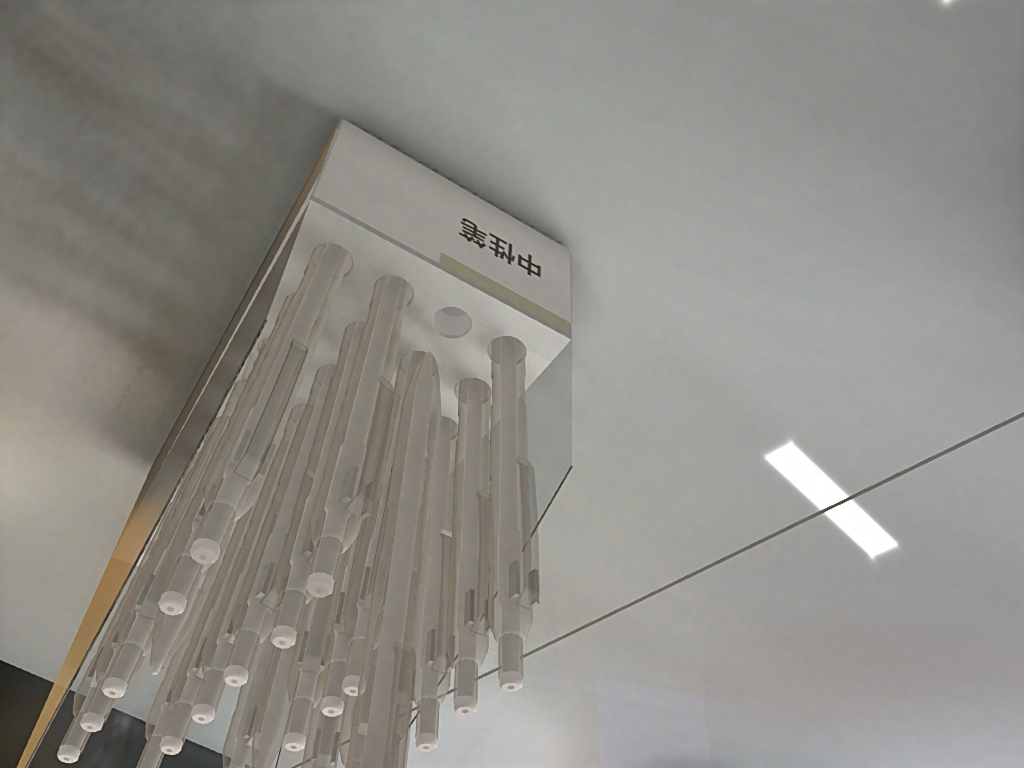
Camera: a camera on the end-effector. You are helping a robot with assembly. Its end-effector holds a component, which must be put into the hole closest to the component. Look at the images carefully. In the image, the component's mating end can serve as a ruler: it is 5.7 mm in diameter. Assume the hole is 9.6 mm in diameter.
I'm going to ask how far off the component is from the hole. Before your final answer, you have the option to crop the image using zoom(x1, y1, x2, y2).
zoom(340, 240, 540, 440)
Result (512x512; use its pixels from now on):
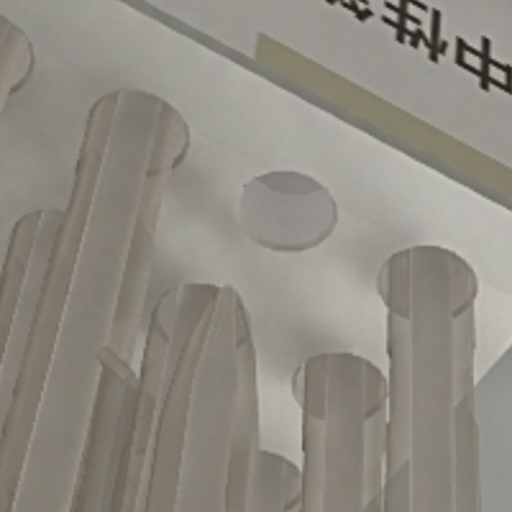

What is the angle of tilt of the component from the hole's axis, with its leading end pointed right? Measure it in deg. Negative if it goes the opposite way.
-1

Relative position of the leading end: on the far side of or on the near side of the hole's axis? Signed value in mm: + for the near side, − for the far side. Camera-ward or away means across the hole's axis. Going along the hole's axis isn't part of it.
3.3

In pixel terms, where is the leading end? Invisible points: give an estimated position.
(228, 285)

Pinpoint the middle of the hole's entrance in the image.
(285, 211)

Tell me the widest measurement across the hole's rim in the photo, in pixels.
94 px

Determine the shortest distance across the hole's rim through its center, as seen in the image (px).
73 px

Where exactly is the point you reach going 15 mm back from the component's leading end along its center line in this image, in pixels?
(214, 391)

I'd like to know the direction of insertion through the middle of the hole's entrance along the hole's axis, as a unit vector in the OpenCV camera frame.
[0.04, -0.67, 0.74]

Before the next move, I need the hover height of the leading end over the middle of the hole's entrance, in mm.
16.6 mm

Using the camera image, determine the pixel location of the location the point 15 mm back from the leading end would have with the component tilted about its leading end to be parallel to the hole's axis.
(210, 391)

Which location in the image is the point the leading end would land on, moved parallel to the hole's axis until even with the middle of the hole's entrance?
(245, 179)

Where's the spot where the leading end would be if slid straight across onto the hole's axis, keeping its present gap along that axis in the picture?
(270, 318)
